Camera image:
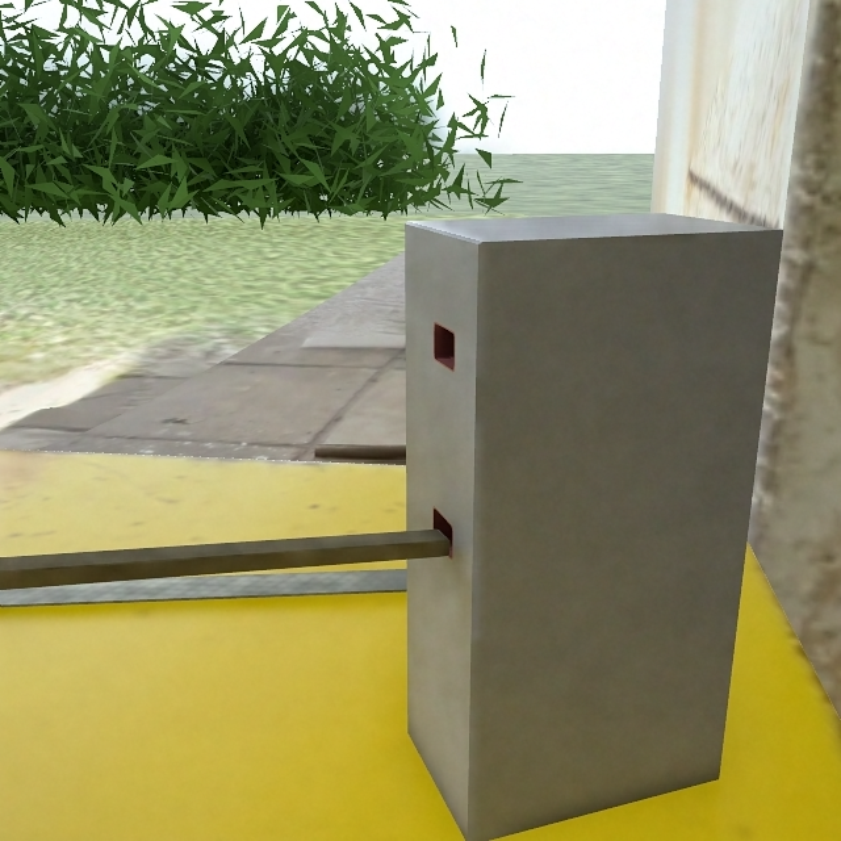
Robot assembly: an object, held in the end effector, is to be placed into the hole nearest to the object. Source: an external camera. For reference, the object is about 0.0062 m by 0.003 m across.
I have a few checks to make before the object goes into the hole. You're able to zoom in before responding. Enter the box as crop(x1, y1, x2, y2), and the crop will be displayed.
crop(270, 430, 500, 660)
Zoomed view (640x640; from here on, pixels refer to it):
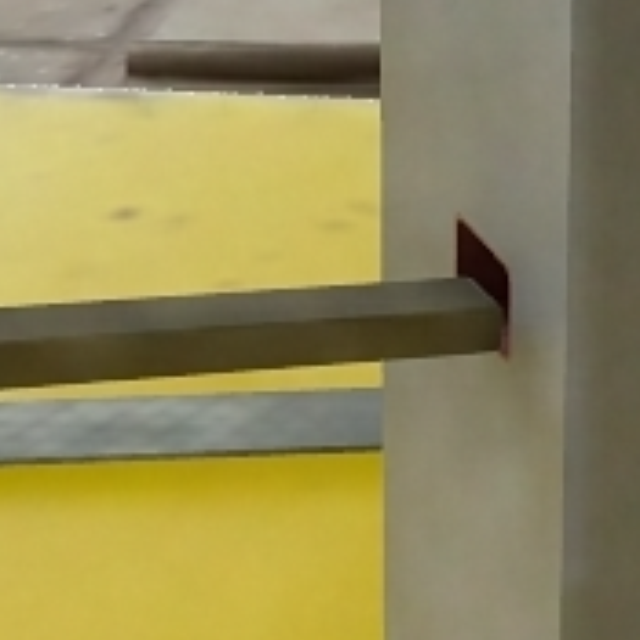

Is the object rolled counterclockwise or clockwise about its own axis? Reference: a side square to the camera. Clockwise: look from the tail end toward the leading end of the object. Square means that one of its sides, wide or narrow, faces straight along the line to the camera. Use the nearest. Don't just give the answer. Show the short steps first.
Across its leading end, its midline runs from (485, 336) to (488, 290)
Square to the camera, that would run from (488, 338) to (485, 289)
So it's rolled about 22° clockwise
Answer: Clockwise

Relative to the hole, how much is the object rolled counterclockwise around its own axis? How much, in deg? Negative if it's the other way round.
3

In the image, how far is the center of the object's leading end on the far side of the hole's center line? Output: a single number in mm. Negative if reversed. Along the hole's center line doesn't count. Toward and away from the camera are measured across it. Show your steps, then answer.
Leading end at (487, 313), hole at (482, 286)
Gap along the axis ≈ 1.0 mm
Pushed straight in, it lands at (501, 311)
Its miss has a component of 15.6 px towards the camera
Scale that way ≈ 5.21 px/mm
Offset = 15.6 / 5.21 = 3.0 mm
Answer: -3.0

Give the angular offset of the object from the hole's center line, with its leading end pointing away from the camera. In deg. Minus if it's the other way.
2

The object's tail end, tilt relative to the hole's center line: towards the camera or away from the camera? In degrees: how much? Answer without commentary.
2° towards

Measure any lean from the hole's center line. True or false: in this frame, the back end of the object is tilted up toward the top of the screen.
True

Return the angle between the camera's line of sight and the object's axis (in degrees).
69

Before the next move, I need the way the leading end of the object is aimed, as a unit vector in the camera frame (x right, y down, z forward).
[0.94, -0.02, 0.34]

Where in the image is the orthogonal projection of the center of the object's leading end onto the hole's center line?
(467, 288)
